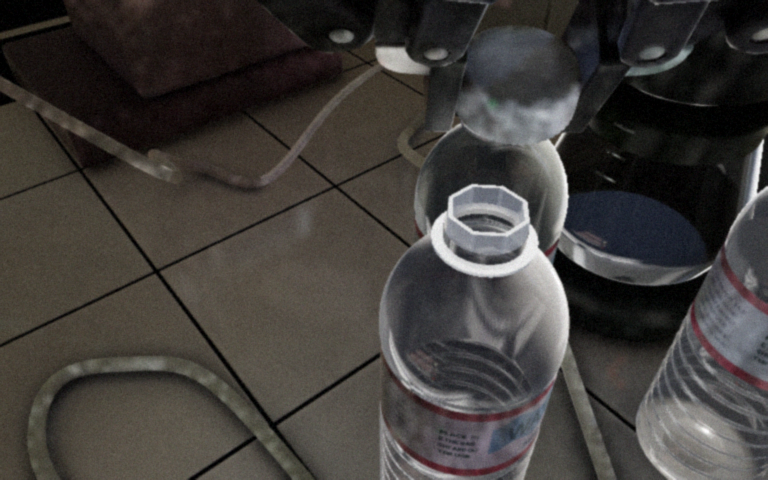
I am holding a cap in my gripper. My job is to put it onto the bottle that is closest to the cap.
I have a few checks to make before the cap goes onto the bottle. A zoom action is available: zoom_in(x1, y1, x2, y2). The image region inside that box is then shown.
zoom_in(310, 60, 630, 380)
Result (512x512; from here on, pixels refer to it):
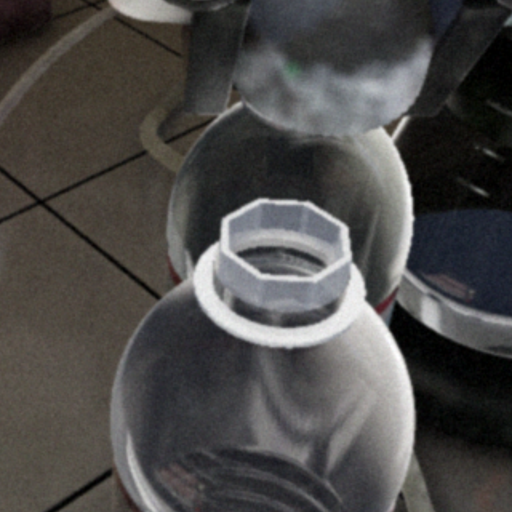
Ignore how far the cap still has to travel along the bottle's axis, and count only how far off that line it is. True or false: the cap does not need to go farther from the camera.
False
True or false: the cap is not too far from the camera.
True
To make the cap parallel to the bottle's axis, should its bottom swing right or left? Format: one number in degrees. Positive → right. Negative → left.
3
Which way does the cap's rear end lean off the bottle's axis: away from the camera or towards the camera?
towards
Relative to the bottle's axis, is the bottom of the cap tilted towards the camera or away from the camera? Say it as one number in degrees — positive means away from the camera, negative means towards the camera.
14
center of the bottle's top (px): (285, 238)
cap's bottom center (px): (323, 63)
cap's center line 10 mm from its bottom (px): (335, 12)
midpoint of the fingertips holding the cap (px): (305, 59)
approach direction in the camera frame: [0.00, 0.74, 0.68]
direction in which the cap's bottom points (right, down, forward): [0.00, 0.54, 0.84]
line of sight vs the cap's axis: 47°
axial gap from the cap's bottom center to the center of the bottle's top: 36.5 mm
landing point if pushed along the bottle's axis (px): (294, 246)
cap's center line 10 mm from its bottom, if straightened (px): (333, 2)
